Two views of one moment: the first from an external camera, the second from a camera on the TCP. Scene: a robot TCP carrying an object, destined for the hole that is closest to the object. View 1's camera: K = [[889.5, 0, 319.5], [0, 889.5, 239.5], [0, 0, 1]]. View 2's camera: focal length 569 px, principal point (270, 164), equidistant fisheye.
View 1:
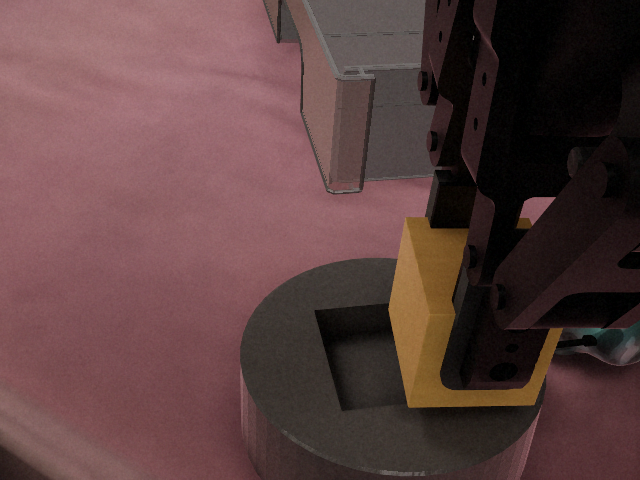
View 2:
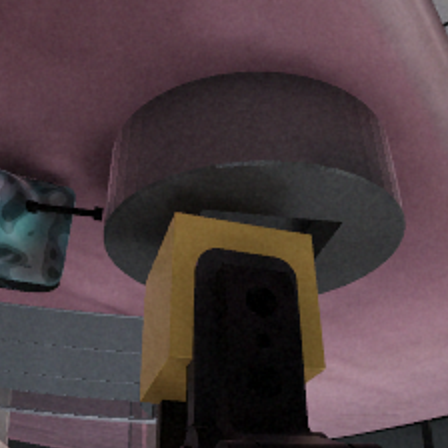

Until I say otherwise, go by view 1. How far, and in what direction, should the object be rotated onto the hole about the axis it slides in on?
6 degrees counterclockwise
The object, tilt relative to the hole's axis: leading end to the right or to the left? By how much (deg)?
3 deg left
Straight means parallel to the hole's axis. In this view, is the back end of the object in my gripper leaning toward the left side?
No
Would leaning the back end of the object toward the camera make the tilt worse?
Yes
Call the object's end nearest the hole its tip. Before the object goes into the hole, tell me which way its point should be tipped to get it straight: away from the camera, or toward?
Toward
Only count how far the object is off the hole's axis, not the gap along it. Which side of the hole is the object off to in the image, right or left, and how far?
Right, 17.6 mm
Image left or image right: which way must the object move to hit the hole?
Image left
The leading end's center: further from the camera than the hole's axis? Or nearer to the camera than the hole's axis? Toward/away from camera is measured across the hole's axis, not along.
Nearer
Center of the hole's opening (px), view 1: (392, 350)
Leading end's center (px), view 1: (457, 355)
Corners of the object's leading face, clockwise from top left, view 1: (387, 309), (501, 308), (534, 405), (408, 408)
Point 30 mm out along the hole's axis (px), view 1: (403, 268)
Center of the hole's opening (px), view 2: (255, 250)
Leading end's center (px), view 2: (223, 260)
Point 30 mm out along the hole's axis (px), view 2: (261, 352)
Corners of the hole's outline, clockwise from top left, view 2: (201, 209), (343, 221), (296, 282), (179, 274)
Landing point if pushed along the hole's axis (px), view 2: (222, 220)
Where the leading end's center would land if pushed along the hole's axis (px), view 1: (452, 384)
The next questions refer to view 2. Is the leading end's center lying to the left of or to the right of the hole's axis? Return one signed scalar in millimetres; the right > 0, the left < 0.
-8.6
